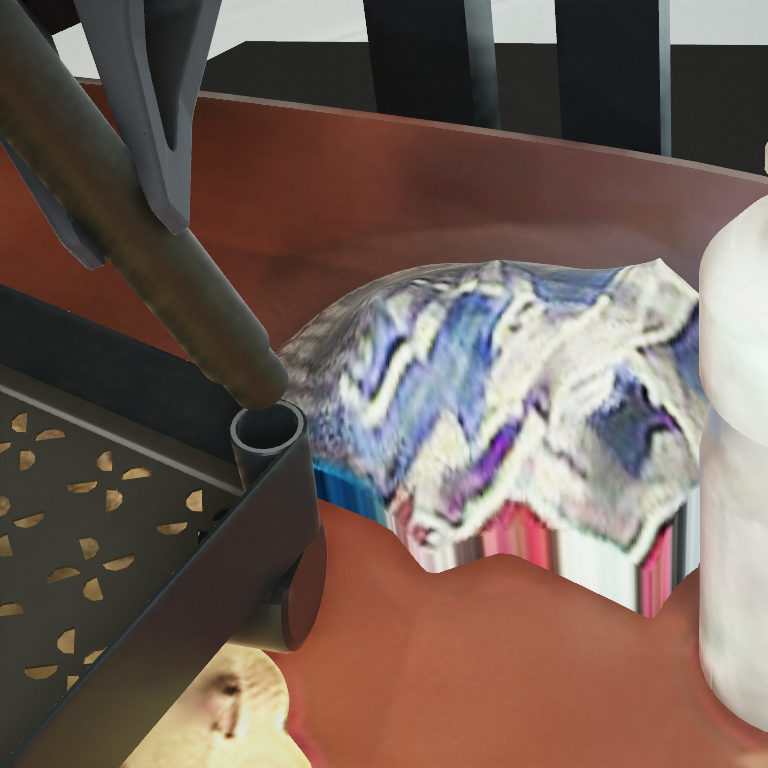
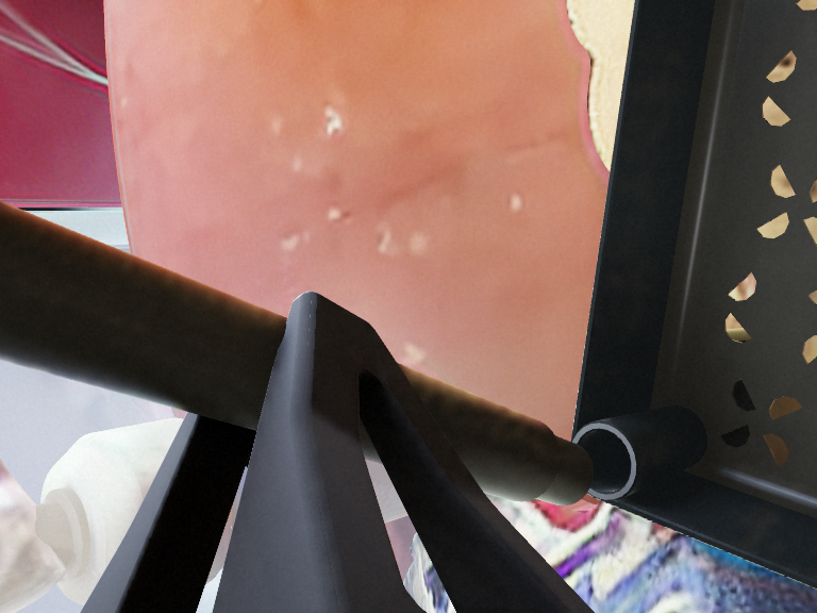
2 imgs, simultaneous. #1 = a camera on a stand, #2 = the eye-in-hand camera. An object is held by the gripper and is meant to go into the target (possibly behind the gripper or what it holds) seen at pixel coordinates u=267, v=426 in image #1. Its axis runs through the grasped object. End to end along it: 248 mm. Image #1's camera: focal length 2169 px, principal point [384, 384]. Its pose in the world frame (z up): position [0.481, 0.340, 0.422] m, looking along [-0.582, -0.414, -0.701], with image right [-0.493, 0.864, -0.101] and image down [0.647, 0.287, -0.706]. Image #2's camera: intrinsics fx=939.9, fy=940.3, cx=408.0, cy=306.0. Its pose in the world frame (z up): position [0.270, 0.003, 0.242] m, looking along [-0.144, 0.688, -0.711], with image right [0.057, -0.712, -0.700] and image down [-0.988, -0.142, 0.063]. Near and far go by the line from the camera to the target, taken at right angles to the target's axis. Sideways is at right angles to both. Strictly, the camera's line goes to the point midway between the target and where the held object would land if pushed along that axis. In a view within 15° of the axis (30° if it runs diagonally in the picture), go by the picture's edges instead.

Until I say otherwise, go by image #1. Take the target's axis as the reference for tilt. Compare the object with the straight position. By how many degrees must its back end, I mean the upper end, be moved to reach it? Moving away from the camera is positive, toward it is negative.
+16°
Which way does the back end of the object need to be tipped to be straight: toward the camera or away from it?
The back end needs to be tipped away from the camera.
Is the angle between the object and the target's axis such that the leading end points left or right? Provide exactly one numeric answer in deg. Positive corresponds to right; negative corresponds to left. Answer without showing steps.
15
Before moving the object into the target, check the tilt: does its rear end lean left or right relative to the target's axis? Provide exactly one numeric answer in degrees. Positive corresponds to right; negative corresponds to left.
-15
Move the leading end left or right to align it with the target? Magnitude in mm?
left, 0.5 mm
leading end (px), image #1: [261, 384]
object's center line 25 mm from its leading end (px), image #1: [221, 335]
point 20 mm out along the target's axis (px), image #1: [254, 364]
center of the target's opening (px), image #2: [602, 461]
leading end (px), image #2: [566, 474]
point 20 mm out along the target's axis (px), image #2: [549, 478]
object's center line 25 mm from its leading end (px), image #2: [502, 452]
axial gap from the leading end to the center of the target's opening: 13.4 mm
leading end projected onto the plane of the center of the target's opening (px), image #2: [600, 462]
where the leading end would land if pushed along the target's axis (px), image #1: [269, 425]
